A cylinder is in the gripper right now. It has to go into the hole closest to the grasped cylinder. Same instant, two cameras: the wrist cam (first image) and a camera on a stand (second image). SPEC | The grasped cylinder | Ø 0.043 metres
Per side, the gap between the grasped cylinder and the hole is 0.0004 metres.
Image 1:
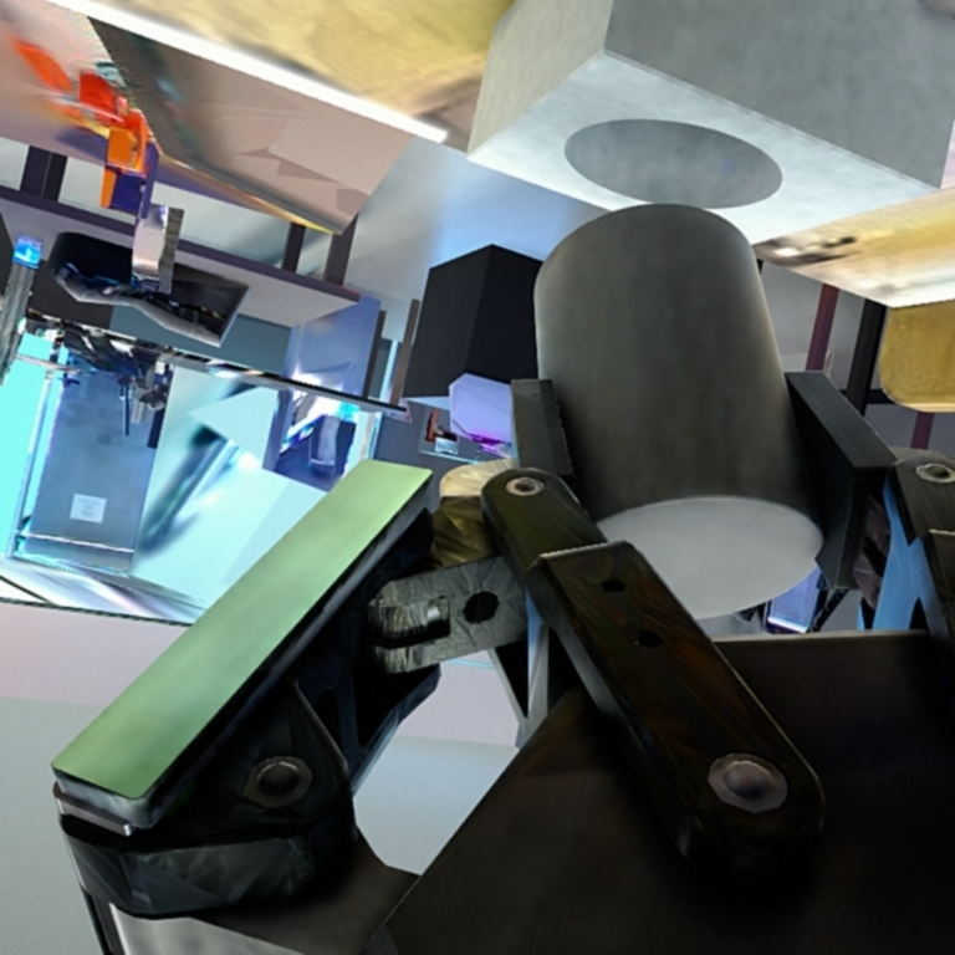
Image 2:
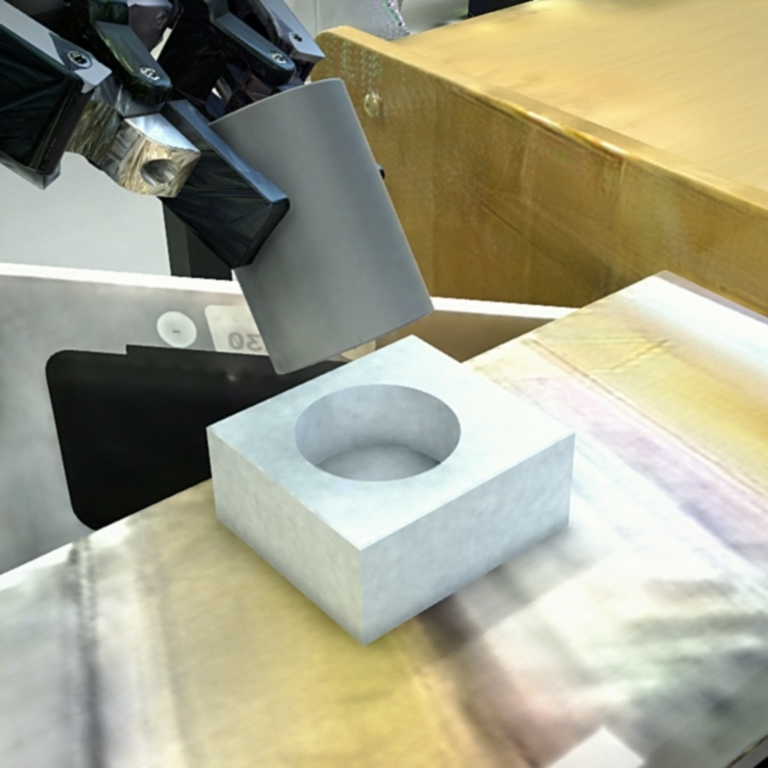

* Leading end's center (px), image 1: (643, 288)
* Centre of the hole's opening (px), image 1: (670, 168)
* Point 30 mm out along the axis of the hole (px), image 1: (639, 313)
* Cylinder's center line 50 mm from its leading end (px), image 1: (676, 506)
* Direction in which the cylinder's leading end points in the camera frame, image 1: [-0.01, -0.84, 0.54]
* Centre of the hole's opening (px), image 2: (377, 430)
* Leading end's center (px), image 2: (356, 342)
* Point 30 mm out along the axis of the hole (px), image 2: (374, 332)
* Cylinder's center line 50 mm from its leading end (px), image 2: (279, 155)
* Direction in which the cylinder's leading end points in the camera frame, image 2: [0.38, 0.92, 0.10]
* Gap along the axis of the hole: 26.2 mm
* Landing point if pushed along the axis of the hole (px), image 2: (359, 426)
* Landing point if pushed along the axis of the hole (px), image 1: (671, 158)
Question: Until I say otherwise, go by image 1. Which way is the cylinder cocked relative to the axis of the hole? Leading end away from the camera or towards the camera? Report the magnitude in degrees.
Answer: Away, 30.9°
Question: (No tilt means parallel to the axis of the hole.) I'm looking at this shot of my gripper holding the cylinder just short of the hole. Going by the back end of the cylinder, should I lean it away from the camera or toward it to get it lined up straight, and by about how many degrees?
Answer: Away from the camera, 30.9°
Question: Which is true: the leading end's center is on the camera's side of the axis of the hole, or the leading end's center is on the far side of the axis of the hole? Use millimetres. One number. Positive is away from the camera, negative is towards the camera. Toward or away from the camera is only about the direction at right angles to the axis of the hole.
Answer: -5.0
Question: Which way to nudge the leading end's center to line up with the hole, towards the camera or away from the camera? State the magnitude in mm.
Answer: Away, 5.0 mm
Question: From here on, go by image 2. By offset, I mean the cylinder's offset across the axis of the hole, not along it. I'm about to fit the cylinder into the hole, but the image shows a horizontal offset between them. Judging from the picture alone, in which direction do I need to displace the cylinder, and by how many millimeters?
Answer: Right, 4.7 mm.
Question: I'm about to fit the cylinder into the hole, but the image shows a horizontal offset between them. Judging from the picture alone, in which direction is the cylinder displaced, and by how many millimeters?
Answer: Left, 4.7 mm.
